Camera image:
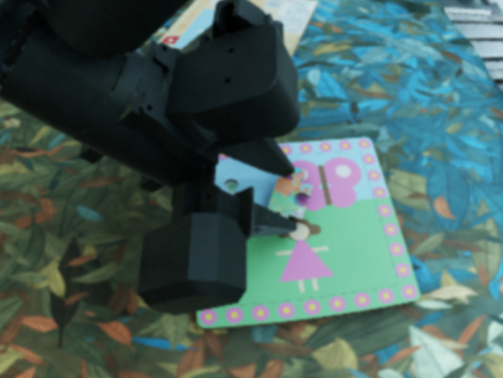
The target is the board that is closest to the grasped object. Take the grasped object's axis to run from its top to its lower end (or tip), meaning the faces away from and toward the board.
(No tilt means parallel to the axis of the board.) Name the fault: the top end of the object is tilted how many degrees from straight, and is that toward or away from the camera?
6 degrees toward the camera
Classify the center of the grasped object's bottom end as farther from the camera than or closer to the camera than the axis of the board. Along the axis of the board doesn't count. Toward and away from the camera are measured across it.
farther
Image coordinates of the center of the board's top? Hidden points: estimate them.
(297, 220)
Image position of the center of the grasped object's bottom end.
(290, 199)
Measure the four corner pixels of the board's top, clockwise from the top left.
(194, 149), (370, 136), (422, 299), (197, 328)
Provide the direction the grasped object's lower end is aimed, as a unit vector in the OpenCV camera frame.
[-0.07, 0.60, 0.80]
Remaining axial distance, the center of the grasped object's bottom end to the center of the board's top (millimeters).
4 mm
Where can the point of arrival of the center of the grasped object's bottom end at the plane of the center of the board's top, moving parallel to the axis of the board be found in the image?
(289, 202)
